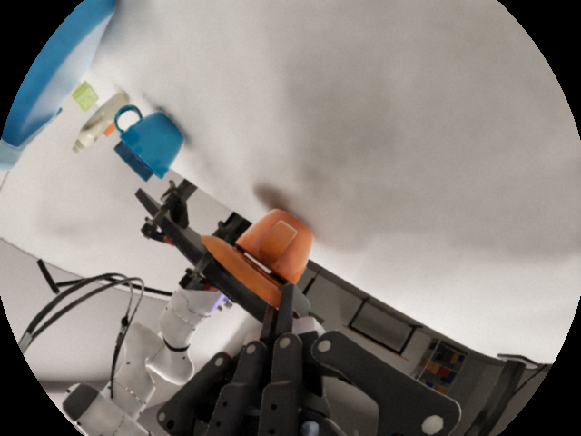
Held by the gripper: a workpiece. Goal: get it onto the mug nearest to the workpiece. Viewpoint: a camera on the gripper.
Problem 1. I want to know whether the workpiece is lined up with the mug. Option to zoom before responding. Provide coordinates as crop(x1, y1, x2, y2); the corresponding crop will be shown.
crop(190, 210, 310, 330)
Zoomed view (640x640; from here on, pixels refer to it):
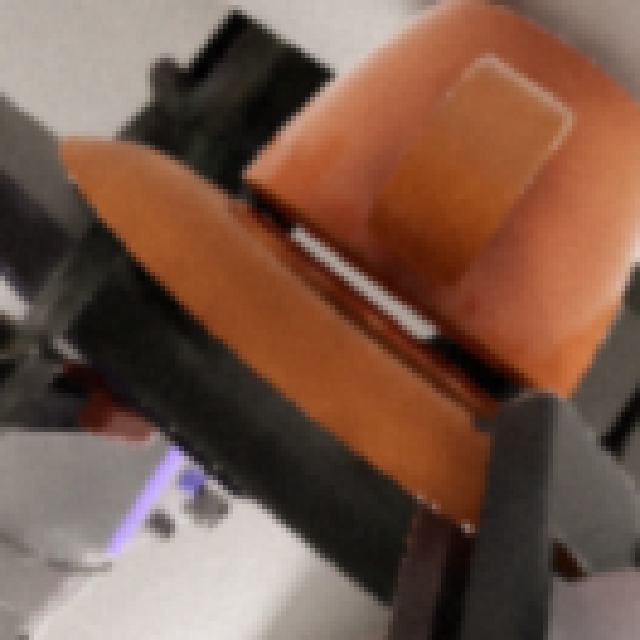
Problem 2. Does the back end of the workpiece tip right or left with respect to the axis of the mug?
left
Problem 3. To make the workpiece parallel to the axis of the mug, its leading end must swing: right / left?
left
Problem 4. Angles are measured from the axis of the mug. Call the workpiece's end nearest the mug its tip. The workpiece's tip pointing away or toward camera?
toward
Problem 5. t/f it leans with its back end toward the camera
false
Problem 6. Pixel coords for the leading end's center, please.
(381, 316)
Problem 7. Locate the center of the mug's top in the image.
(399, 295)
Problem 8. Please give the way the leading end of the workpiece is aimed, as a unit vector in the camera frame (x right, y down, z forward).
[0.61, -0.75, 0.23]
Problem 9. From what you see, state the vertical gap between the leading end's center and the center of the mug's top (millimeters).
4 mm
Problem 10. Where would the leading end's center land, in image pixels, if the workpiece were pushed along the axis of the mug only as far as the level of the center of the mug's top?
(398, 292)
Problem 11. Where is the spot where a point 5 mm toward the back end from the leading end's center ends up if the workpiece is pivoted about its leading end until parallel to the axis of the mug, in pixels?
(360, 345)
